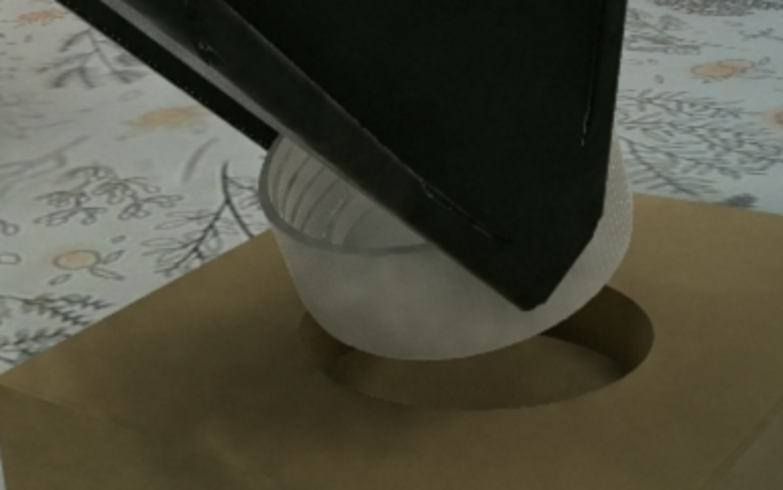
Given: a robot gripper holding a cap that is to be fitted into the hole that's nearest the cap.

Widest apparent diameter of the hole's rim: 355 px
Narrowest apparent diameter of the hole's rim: 149 px
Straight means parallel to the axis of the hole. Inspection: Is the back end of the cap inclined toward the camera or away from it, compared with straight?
The back end is inclined 16° toward the camera.
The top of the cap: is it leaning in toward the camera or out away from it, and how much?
In toward the camera, 16 degrees
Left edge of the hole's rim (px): [297, 328]
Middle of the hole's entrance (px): [470, 327]
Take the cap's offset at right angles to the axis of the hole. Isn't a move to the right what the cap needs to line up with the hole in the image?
Yes
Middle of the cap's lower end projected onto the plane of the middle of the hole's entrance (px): [463, 317]
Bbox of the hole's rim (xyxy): [297, 260, 652, 410]
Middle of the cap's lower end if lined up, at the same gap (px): [468, 259]
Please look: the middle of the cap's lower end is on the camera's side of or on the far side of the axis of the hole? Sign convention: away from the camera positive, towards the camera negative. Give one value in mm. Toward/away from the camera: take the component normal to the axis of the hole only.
+2.9
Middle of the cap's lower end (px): [462, 250]
